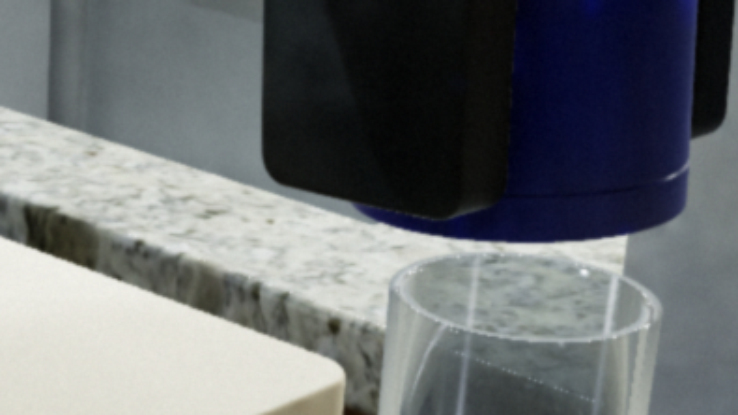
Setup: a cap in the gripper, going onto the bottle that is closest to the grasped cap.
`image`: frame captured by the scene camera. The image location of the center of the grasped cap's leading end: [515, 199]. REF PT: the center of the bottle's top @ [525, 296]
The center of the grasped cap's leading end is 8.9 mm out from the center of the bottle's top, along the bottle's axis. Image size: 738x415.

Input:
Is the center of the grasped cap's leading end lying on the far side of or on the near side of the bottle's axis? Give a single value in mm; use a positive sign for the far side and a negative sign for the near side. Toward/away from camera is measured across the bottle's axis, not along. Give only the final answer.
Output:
+0.7
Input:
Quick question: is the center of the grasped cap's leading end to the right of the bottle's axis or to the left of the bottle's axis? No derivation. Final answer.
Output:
left
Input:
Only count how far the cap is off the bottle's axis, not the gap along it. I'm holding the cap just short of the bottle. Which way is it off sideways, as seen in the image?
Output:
Left.
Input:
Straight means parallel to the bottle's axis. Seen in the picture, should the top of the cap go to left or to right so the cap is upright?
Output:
right
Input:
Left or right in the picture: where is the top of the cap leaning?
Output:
Left
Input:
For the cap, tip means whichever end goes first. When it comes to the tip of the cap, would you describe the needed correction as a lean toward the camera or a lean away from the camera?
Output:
Away
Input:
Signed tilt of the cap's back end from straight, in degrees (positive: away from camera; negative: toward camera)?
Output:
+2°
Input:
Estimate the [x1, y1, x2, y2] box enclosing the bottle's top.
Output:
[388, 251, 662, 346]
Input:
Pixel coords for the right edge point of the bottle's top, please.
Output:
[663, 310]
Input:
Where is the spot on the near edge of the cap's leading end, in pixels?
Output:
[509, 244]
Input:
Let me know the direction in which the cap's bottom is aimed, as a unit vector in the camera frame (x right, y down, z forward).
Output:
[0.00, 0.92, 0.40]
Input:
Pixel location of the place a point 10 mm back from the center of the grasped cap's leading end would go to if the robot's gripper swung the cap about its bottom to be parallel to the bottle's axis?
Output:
[527, 90]
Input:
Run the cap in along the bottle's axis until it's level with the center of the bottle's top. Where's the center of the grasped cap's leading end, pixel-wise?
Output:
[505, 291]
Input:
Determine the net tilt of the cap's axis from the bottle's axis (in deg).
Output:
5
